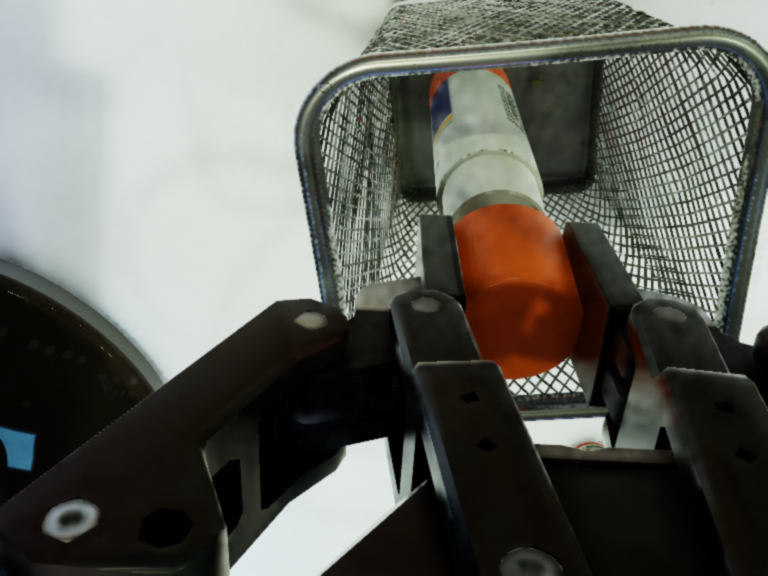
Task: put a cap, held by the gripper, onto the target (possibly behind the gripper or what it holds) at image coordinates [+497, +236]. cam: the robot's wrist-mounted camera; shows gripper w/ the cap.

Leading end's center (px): [501, 256]
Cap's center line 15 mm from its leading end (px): [509, 299]
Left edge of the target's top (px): [446, 246]
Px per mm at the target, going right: 4.3
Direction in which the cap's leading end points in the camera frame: [0.01, -0.62, 0.78]
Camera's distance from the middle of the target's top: 18.4 cm
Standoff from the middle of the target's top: 11.8 mm
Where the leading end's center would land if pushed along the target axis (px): [496, 229]
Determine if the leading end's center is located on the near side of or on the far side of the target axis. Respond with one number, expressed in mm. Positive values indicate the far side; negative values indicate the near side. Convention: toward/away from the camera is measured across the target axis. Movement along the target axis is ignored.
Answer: -1.7
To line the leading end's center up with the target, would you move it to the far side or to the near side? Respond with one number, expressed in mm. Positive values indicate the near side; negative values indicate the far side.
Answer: -1.7
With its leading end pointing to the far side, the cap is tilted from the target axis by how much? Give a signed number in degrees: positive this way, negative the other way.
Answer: -5
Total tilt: 5 degrees
